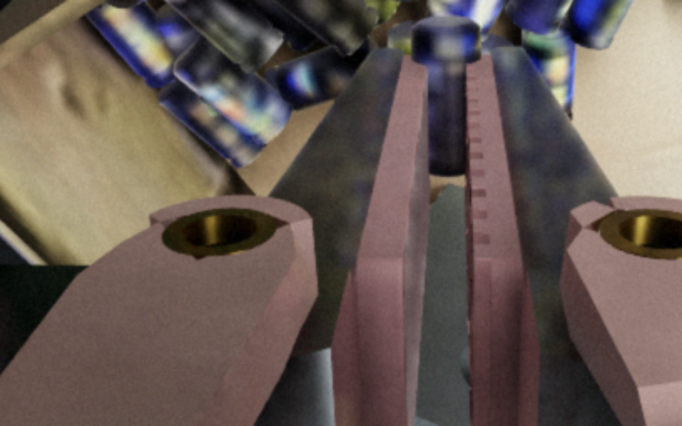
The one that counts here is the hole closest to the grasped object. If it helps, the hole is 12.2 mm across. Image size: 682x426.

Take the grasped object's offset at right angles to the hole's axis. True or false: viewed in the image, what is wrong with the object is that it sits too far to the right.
False
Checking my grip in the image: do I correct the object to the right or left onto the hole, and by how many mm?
Right, 7.4 mm
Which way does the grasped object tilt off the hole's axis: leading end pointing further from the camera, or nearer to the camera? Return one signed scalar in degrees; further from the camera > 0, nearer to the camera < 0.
-16
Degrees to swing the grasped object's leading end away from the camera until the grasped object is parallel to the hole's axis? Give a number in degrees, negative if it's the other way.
16
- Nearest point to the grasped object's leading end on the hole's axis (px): (508, 190)
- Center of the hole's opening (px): (501, 364)
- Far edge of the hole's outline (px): (501, 332)
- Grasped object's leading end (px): (448, 167)
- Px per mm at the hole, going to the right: 7.0
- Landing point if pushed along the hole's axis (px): (451, 339)
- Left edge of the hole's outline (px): (459, 363)
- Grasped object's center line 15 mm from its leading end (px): (446, 49)
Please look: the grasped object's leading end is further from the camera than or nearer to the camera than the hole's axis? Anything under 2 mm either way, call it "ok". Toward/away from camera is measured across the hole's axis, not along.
Further
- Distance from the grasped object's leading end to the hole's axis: 8.6 mm
